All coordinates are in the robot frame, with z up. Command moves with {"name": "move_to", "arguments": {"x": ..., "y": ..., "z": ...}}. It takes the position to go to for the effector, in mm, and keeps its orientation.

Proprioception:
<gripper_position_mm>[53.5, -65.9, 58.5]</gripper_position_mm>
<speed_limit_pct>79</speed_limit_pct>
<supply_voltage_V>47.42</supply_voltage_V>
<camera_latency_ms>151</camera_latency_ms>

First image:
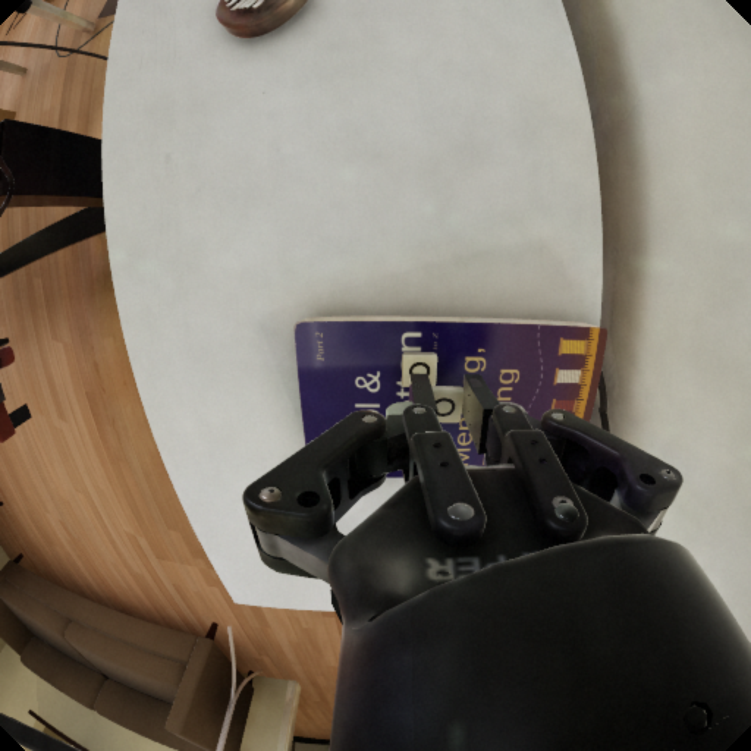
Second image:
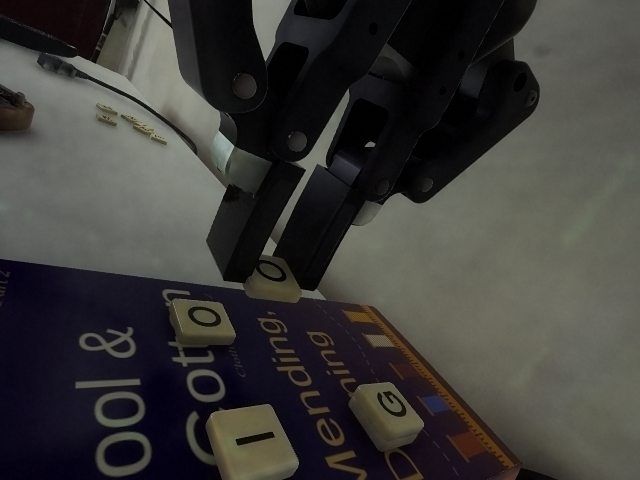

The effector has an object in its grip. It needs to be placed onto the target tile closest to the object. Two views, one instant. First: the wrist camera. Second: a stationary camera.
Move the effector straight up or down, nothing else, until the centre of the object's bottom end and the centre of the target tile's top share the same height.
{"name": "move_to", "arguments": {"x": 53.5, "y": -65.9, "z": 35.8}}

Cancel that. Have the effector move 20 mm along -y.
{"name": "move_to", "arguments": {"x": 53.5, "y": -85.9, "z": 58.5}}
